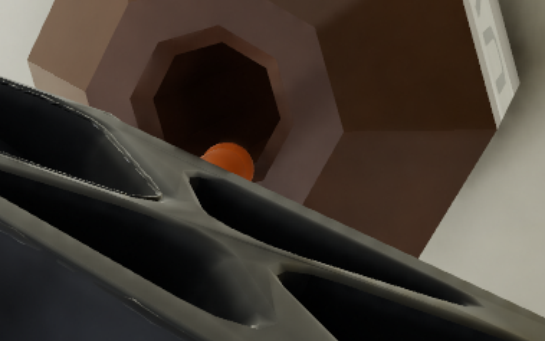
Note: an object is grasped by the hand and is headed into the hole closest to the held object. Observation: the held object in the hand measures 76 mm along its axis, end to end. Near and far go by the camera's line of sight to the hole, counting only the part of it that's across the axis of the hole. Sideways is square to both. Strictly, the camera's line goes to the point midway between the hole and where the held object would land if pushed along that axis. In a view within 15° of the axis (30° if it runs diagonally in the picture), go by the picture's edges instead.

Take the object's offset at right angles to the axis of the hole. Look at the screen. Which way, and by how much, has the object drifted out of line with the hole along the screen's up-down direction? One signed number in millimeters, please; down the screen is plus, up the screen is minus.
+5.1 mm
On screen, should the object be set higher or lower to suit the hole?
higher
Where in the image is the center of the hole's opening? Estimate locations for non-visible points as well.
(210, 111)
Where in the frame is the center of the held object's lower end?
(234, 164)
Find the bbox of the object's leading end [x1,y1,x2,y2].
[211, 139, 258, 188]
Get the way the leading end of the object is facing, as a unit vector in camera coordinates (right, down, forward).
[0.28, -0.16, 0.95]
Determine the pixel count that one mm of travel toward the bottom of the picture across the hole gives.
11.5
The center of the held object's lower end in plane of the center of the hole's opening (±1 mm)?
yes
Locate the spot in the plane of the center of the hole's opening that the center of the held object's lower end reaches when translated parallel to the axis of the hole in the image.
(236, 162)
